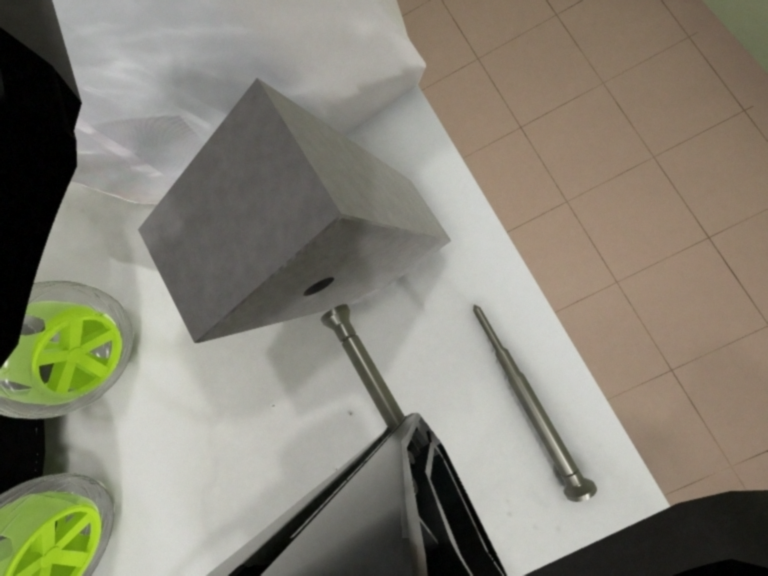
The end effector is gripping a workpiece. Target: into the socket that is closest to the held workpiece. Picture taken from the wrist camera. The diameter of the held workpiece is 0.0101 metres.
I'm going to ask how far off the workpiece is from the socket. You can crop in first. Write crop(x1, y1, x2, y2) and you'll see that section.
crop(230, 230, 410, 410)
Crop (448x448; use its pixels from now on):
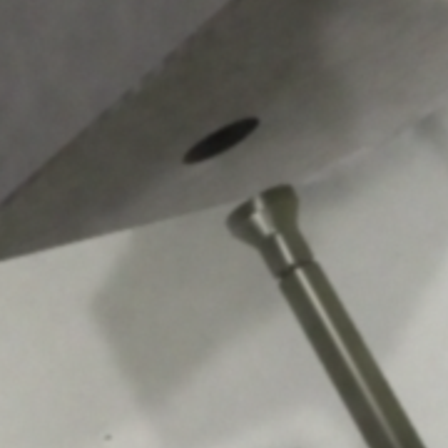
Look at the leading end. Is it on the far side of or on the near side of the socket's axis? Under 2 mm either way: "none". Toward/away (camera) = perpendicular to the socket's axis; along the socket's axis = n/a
none
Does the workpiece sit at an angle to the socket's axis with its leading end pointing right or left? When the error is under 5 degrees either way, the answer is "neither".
neither
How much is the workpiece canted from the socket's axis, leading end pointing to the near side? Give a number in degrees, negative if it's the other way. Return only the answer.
-7.5
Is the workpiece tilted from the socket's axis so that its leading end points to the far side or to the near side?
far side
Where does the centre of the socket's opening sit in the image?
(221, 141)
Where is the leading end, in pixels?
(257, 203)
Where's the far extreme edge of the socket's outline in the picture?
(226, 150)
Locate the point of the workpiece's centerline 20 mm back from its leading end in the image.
(333, 335)
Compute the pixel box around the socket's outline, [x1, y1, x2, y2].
[182, 117, 259, 164]
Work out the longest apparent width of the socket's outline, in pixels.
87 px
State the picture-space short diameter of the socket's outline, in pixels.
22 px
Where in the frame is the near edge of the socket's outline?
(215, 131)
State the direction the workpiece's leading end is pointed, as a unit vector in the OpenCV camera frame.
[-0.52, -0.81, 0.28]
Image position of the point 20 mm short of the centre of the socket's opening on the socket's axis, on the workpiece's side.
(296, 270)
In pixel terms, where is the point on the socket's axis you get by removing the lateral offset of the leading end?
(257, 203)
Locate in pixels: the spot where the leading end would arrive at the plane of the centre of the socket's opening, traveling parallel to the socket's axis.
(221, 141)
